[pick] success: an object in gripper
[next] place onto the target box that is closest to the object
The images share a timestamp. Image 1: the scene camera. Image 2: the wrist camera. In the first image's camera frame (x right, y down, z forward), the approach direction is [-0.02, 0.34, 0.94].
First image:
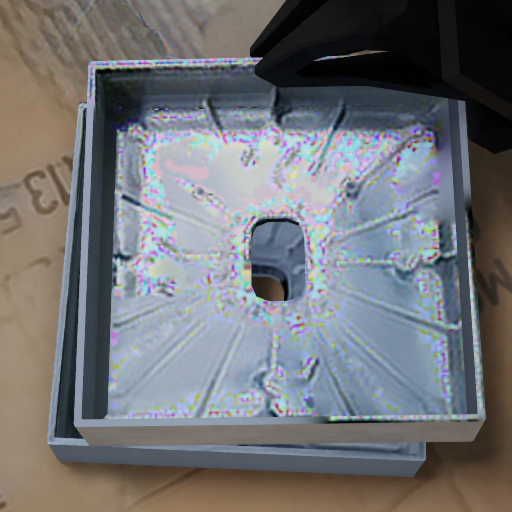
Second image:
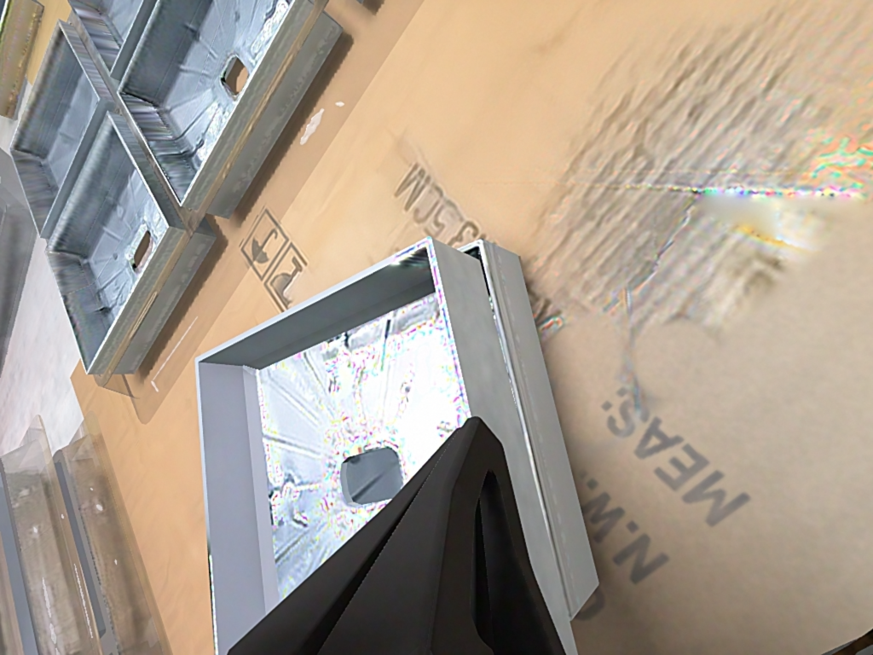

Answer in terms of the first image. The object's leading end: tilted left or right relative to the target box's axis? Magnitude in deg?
Right, 4°
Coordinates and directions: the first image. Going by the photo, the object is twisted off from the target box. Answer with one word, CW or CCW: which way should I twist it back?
CW
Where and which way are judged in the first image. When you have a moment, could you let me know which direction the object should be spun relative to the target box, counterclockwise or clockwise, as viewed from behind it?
Clockwise
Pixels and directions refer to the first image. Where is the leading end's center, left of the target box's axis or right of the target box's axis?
Right
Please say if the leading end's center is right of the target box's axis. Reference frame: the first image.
Yes
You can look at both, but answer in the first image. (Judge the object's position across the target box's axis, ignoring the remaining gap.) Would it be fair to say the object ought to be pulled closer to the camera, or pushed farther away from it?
pulled
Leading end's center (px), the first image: [278, 262]
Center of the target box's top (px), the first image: [244, 273]
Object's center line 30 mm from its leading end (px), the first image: [275, 232]
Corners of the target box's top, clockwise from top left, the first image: [78, 100], [426, 116], [427, 462], [45, 445]
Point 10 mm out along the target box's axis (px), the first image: [245, 264]
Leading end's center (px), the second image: [375, 476]
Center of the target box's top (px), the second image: [380, 443]
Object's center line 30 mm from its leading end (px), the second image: [317, 486]
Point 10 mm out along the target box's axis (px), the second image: [363, 447]
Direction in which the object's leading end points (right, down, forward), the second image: [0.56, 0.13, 0.82]
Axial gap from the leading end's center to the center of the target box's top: 8 mm
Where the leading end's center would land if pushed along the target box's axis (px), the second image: [388, 472]
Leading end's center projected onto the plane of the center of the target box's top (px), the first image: [277, 270]
